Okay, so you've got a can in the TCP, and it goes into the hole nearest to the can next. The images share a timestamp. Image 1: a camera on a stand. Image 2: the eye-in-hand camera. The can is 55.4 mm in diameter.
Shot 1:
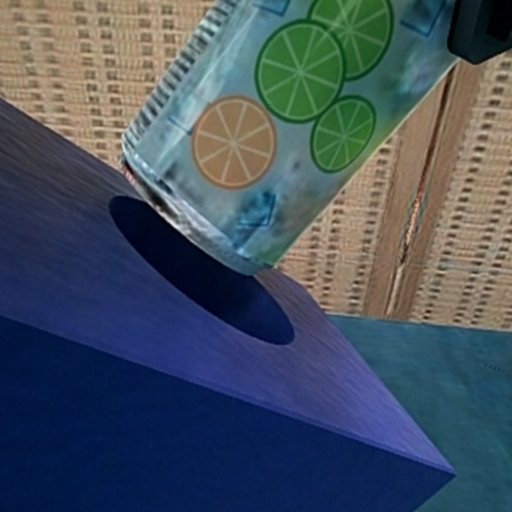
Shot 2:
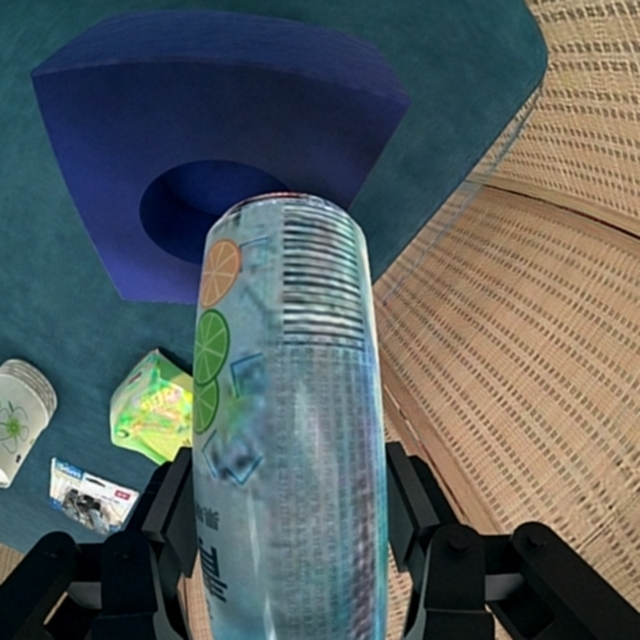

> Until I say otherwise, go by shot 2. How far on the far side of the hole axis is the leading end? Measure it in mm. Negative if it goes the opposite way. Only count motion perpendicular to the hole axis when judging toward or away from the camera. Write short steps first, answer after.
Shot 2: leading end at (285, 237), hole at (219, 224)
Shot 1: leading end at (189, 219), hole at (208, 268)
Let g be the gap along the axis, d the offset away from shot 2's camera, and s the offset to the right in shot 2
s ≈ 23.8 mm
In shot 2 it looks 1.4 mm out along the axis: 0.78 g + 0.63 d - 0.09 s = 1.4
In shot 1 it looks -12.9 mm across the axis (right is positive): 0.8 d - 0.6 s = -12.9
Solving: g = 3.1 mm, d = 1.7 mm
So: 1.7
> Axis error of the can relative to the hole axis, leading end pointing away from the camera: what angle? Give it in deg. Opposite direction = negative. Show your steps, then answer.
Leading end at (285, 237)
50 mm back along its center line: (286, 380)
If it were straight, that would be at (288, 378)
The difference has a component of 2.5 px further from the camera
At about 0.8 px/mm, that's 2.5 / 0.8 = 3.1 mm
Its rear end leans asin(3.1 / 50) = 4° that way, so its leading end points nearer to the camera
So: -4
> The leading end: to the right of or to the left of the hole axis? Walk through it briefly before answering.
Leading end at (285, 237), hole at (219, 224)
Gap along the axis ≈ 3.0 mm
Pushed straight in, it lands at (285, 231)
Its miss has a component of 66.7 px to the right
Scale that way ≈ 2.8 px/mm
Offset = 66.7 / 2.8 = 23.8 mm
So: Right
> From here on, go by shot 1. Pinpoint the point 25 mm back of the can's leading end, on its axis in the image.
(245, 148)
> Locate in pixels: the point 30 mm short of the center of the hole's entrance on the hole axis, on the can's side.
(281, 171)
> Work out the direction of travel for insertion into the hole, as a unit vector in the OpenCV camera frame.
[-0.61, 0.71, 0.35]
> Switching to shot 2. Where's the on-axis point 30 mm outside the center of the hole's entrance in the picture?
(210, 301)
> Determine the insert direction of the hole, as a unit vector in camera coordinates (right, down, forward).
[-0.06, -0.92, 0.38]
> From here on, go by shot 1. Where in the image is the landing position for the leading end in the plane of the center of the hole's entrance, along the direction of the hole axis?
(184, 227)
